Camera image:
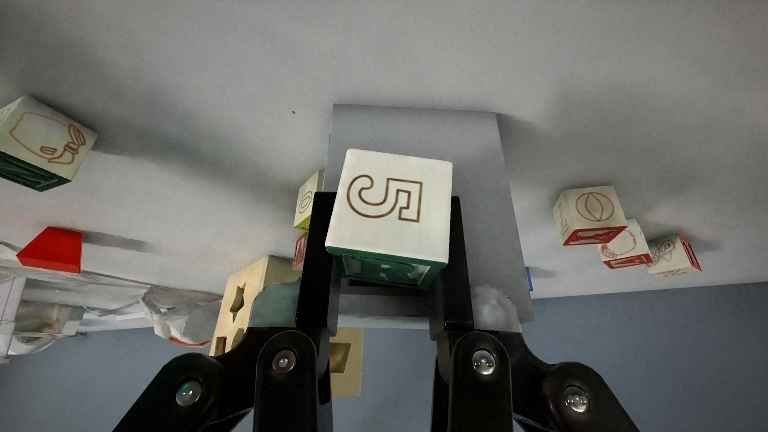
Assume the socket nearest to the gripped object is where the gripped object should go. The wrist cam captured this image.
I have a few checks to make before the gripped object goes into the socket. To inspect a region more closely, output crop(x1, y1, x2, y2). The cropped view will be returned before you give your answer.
crop(270, 140, 470, 340)
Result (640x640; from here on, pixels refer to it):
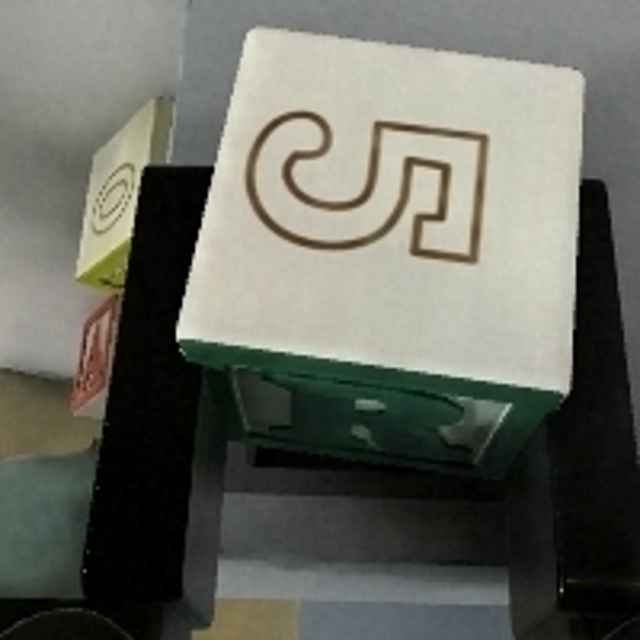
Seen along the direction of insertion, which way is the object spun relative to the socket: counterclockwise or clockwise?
It's spun clockwise.
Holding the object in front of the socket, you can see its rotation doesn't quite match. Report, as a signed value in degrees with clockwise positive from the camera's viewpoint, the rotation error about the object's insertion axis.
+7 degrees
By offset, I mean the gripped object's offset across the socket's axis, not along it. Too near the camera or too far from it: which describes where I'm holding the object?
Too near the camera.
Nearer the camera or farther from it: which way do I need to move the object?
Farther from it.
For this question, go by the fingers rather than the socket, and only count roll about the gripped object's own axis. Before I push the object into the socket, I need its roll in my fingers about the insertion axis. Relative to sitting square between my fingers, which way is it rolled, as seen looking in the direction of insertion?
Clockwise
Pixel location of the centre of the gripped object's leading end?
(377, 325)
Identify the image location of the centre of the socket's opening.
(391, 336)
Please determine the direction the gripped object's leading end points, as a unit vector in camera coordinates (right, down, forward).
[-0.03, 0.44, 0.90]
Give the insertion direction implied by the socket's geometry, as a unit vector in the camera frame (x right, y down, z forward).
[-0.05, 0.44, 0.89]
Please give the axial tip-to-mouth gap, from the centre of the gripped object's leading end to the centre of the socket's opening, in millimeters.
5
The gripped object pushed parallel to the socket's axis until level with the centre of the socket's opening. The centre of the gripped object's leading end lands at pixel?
(374, 342)
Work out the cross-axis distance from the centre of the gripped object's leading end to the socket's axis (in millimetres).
2
